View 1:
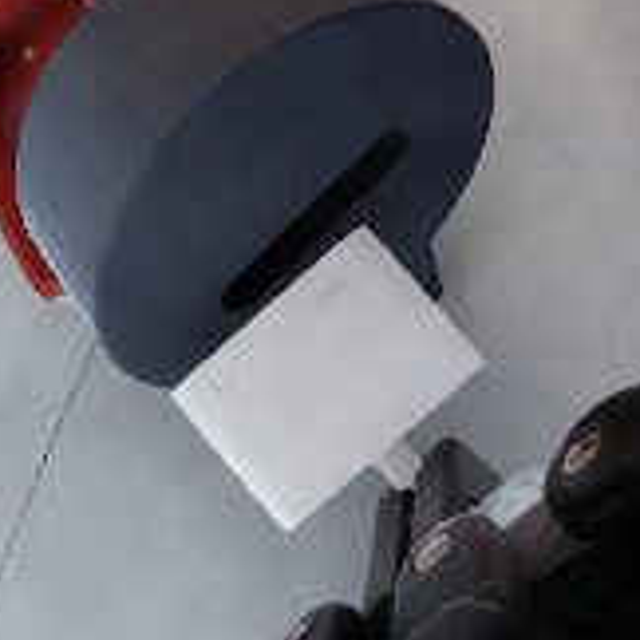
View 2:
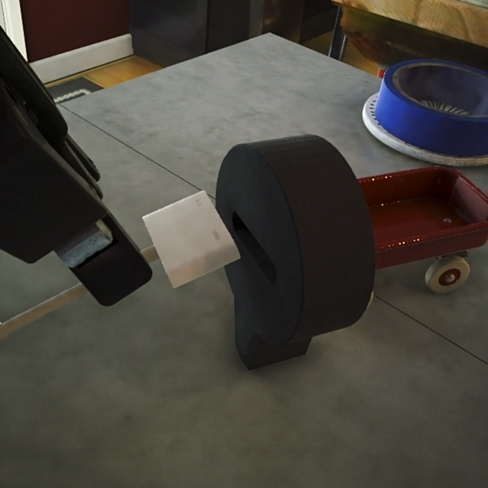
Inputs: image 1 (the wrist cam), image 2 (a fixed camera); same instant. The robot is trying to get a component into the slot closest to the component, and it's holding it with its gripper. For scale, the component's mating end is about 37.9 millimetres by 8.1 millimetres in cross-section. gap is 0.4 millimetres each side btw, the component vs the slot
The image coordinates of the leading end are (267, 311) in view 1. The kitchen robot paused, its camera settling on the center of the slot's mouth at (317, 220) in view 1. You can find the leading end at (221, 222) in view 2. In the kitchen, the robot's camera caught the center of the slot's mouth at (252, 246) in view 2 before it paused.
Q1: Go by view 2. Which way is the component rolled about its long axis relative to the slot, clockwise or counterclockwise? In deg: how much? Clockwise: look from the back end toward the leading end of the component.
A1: 2 degrees clockwise

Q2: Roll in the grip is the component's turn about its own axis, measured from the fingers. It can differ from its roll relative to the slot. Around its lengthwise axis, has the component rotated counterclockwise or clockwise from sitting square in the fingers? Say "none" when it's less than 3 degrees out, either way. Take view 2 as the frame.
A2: Clockwise

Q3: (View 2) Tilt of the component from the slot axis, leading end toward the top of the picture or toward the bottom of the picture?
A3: Up

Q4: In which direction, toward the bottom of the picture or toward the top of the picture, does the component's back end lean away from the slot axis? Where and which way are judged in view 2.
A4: Down

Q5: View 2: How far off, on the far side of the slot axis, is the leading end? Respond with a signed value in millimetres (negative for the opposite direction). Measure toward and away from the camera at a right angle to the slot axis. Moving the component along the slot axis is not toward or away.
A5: +9.7

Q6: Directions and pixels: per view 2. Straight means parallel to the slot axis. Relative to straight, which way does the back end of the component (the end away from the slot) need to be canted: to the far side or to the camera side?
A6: Camera side

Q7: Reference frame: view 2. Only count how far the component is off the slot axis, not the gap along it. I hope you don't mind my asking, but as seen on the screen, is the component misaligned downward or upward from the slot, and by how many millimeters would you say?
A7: Upward, 10.8 mm

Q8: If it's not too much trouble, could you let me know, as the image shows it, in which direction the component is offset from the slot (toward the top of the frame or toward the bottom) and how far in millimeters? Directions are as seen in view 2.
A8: Toward the top of the frame, 10.8 mm
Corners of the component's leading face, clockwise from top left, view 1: (166, 396), (362, 222), (366, 230), (182, 393)
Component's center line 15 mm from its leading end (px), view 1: (334, 390)
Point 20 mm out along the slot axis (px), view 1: (402, 309)
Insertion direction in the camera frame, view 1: [-0.64, -0.66, 0.39]
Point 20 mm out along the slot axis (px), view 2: (201, 257)
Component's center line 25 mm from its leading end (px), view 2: (159, 250)
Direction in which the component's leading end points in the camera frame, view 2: [0.91, -0.41, 0.11]
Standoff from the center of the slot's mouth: 6.4 mm
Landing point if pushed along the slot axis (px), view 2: (237, 219)
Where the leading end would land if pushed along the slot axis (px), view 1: (242, 282)
